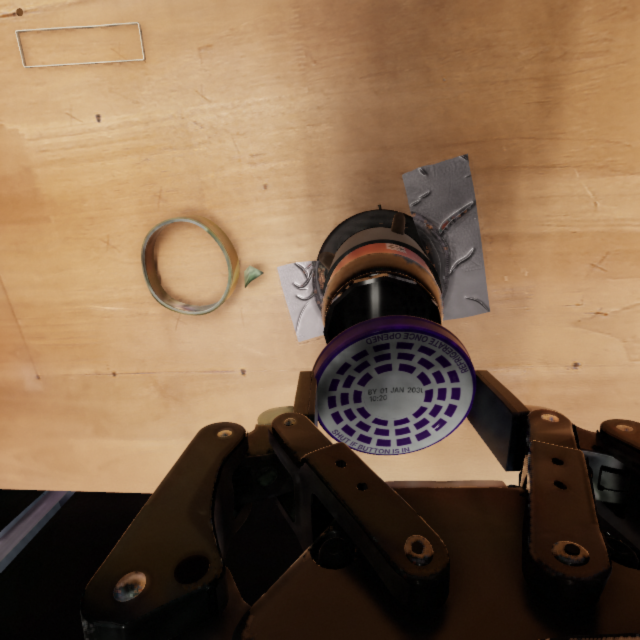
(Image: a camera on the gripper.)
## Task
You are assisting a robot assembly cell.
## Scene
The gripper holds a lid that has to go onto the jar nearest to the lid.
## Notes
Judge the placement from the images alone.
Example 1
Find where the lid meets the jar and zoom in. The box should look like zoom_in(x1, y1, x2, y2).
zoom_in(210, 180, 510, 480)
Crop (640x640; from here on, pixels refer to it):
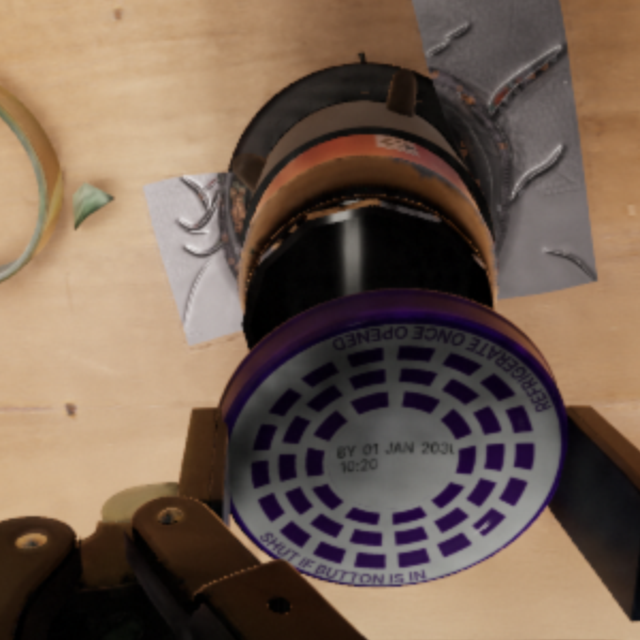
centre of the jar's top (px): (367,329)
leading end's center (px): (384,437)
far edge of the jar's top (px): (376,441)
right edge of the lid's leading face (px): (559,417)
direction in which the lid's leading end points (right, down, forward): [0.00, -0.49, 0.87]
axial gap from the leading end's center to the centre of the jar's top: 40.7 mm
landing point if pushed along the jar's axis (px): (377,355)
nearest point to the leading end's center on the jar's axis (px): (372,405)

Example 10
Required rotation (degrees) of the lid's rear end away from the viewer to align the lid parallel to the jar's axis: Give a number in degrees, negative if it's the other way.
-11

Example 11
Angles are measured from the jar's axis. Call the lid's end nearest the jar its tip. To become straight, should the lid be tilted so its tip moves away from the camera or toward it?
It should be tilted so its tip moves away from the camera.

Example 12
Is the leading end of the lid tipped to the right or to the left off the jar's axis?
left

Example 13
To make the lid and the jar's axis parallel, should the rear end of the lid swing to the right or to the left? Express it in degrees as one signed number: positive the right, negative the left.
-6

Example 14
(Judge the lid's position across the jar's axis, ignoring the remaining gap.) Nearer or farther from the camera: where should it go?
nearer

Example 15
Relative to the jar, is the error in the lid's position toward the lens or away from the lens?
Away from the lens
